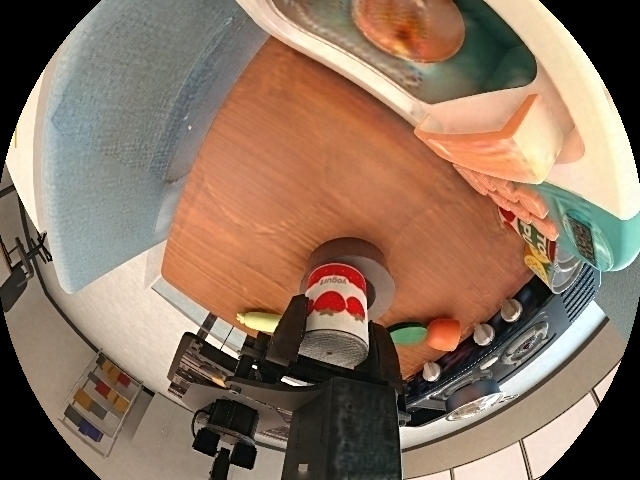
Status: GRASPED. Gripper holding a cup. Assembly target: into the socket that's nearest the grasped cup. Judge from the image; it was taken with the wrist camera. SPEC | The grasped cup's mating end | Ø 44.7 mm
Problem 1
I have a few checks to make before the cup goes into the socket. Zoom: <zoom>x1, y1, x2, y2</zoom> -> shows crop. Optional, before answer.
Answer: <zoom>240, 200, 440, 400</zoom>
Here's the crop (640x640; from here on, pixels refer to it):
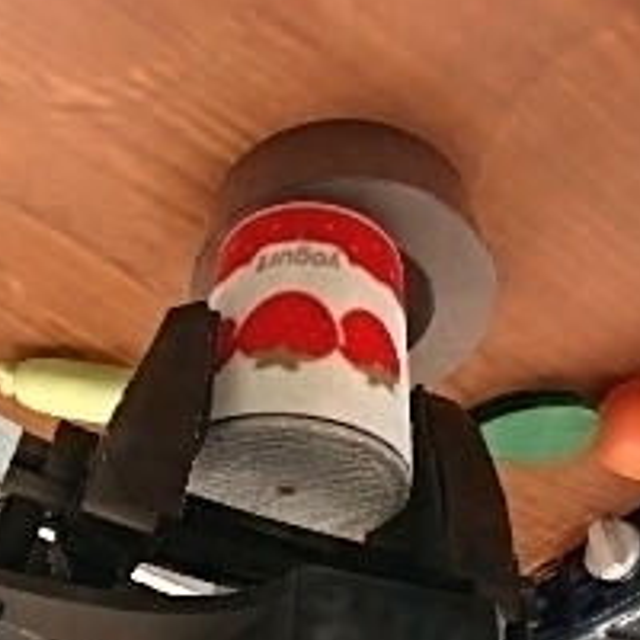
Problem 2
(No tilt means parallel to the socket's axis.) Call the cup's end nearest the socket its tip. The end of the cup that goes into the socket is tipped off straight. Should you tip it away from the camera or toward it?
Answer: away
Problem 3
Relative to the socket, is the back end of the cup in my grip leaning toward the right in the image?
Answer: No
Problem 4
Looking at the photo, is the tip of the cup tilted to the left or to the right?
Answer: To the right.
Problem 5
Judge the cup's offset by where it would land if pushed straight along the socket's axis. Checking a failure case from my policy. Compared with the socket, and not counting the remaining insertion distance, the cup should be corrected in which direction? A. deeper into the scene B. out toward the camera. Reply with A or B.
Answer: A
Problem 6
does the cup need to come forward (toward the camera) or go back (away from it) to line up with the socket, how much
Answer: back, 16.3 mm
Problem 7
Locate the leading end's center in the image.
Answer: (309, 272)
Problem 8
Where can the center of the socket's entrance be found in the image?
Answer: (343, 310)
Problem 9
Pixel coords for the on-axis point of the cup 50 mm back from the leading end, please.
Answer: (293, 444)
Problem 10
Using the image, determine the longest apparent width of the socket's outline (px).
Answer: 182 px
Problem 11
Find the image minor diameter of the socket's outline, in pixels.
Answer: 136 px
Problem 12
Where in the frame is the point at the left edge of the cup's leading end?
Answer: (219, 269)
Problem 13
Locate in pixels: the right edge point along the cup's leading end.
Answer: (401, 274)
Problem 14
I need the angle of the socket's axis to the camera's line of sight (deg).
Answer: 41 degrees
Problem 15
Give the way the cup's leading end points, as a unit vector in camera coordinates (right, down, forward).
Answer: [0.12, -0.52, 0.85]
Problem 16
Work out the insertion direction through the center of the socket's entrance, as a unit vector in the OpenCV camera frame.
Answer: [0.08, -0.45, 0.89]
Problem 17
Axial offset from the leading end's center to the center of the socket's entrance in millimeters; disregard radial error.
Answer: 4.5 mm
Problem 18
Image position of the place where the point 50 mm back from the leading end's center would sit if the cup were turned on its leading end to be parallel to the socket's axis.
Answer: (303, 433)
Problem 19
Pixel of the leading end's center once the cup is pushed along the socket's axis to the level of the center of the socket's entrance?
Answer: (310, 261)
